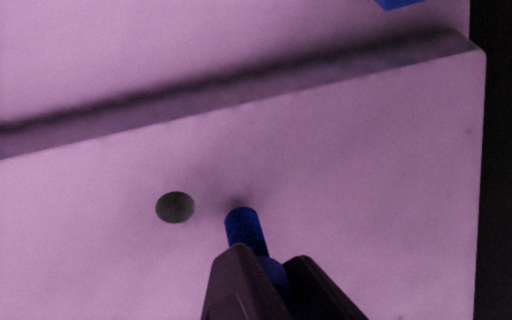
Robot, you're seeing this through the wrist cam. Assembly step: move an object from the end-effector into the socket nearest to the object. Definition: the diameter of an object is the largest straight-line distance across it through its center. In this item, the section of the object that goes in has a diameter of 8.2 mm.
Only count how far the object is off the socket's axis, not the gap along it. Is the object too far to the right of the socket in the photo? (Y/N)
Y
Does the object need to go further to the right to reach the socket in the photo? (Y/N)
N
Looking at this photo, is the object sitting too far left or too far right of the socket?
It's sitting too far right.
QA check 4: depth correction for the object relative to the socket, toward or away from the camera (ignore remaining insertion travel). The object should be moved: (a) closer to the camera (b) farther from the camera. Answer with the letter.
a
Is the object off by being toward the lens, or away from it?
Away from the lens, 4 mm.
